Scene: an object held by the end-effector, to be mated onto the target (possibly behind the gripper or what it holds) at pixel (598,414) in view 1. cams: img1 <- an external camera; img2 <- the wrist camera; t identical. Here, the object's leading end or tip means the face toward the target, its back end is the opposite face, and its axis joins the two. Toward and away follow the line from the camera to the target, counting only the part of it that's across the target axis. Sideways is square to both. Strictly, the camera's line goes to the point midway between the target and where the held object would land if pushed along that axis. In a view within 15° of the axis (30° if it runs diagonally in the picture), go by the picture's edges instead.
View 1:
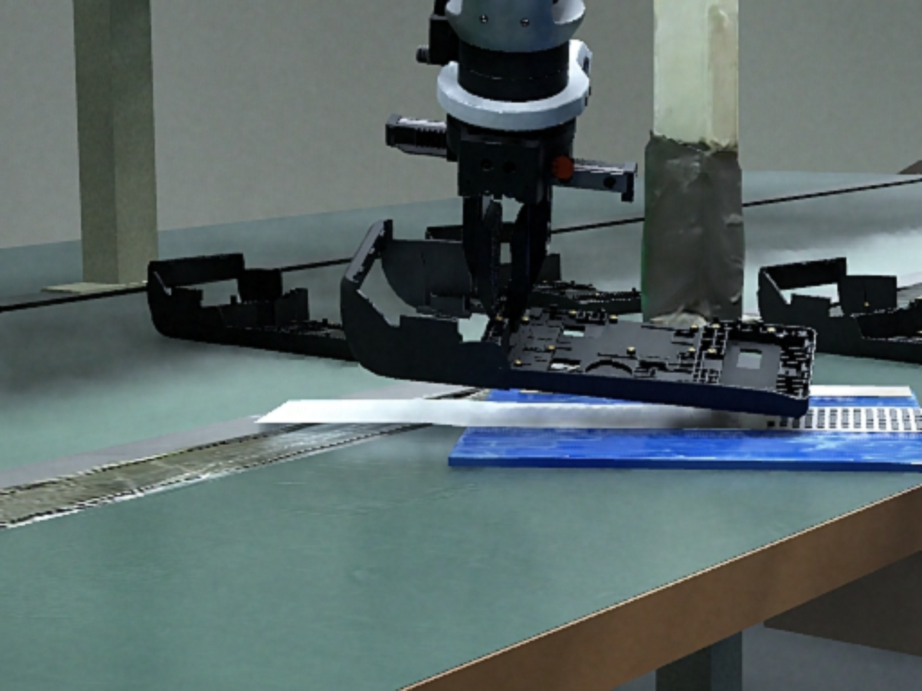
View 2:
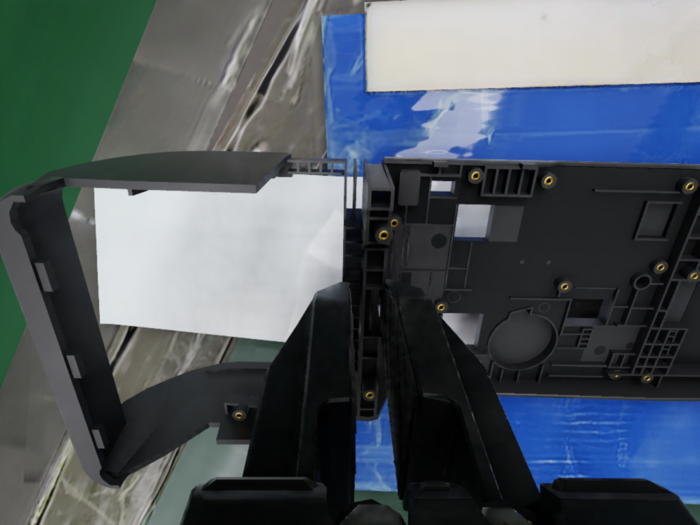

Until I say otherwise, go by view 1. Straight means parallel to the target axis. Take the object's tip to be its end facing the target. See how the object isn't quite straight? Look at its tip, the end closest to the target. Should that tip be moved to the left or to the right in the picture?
Right
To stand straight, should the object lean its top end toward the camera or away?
away
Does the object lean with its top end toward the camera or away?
toward
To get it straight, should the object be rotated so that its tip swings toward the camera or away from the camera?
Toward the camera
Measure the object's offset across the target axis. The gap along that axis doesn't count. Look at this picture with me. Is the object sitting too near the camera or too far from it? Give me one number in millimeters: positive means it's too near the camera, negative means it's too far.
+0.9 mm
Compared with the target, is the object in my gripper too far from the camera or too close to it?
It's too close to the camera.
